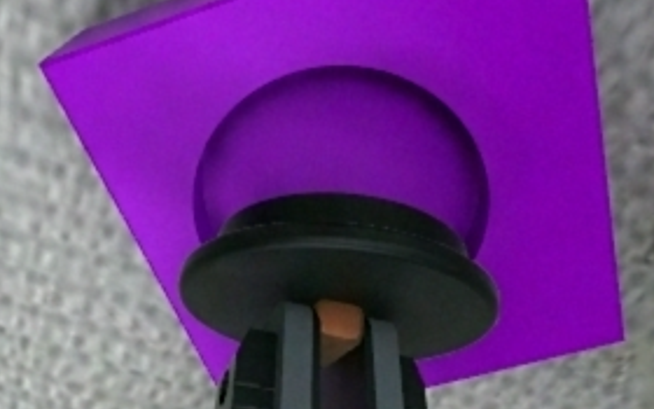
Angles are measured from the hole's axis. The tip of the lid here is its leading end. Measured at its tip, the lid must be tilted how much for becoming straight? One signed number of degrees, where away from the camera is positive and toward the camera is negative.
+34.1°

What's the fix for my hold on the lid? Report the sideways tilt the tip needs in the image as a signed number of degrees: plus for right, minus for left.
-4.2°
